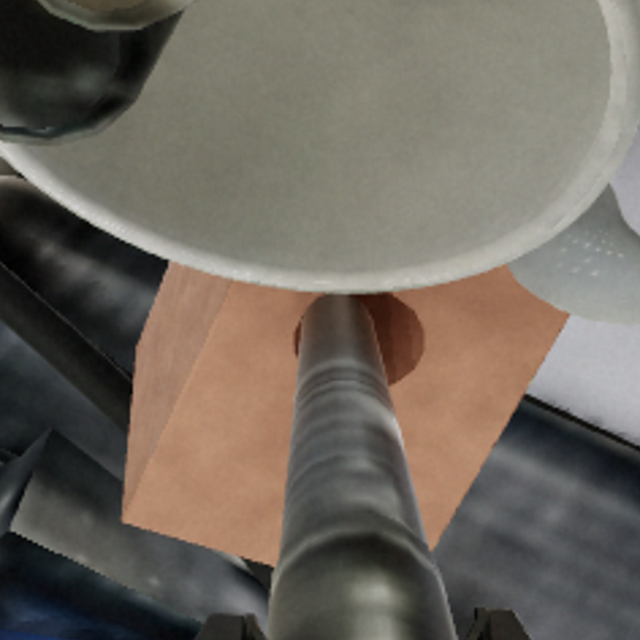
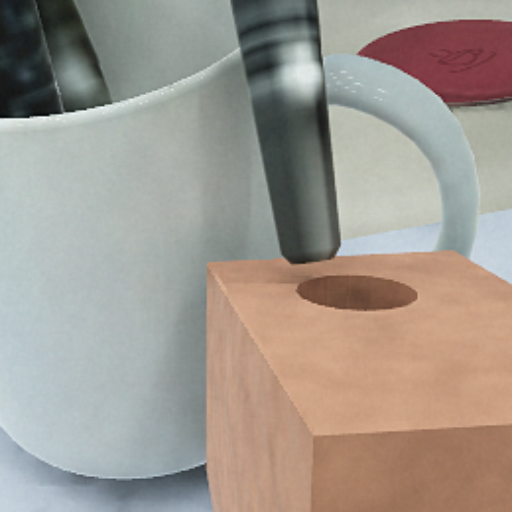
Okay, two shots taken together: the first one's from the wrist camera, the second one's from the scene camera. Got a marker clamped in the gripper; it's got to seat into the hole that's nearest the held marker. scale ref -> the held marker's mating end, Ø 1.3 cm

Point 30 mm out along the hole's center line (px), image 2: (366, 102)
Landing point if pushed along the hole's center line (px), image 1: (335, 303)
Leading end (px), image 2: (312, 261)
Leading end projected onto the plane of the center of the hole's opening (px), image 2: (311, 284)
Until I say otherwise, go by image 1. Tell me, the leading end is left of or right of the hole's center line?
Left
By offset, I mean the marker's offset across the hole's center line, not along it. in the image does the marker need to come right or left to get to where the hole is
right
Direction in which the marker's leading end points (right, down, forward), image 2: [0.16, 0.99, 0.05]
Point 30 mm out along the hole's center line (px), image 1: (369, 488)
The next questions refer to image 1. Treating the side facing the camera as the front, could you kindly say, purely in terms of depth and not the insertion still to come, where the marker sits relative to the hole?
In front of it
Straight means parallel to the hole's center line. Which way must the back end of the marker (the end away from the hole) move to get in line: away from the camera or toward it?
Away from the camera
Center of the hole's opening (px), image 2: (356, 291)
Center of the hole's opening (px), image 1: (359, 341)
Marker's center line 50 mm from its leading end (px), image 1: (348, 484)
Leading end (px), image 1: (336, 320)
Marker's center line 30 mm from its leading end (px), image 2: (285, 80)
